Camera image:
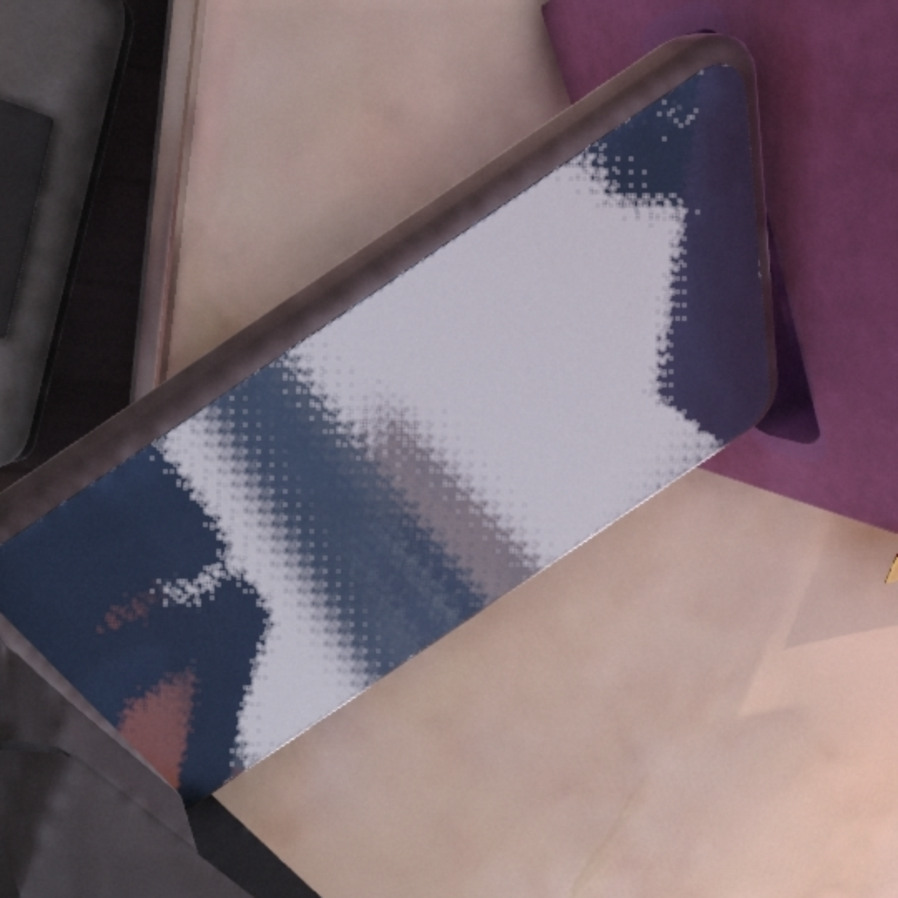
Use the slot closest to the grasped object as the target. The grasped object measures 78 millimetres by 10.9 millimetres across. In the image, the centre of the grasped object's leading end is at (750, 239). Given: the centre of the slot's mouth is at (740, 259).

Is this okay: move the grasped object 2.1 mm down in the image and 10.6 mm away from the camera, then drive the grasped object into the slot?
No. Swing the grasped object's tail end 3° up in the image and 3° towards the camera, pivoting on its leading end. Roll it 14° counterclockwise, as seen from its tail end. Then make that move, and push it straight in.
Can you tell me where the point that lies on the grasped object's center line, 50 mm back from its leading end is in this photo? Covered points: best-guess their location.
(516, 397)
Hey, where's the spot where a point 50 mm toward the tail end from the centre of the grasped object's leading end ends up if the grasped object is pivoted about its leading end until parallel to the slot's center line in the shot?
(513, 383)
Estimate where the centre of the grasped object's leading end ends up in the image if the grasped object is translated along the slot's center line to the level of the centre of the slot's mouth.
(772, 225)
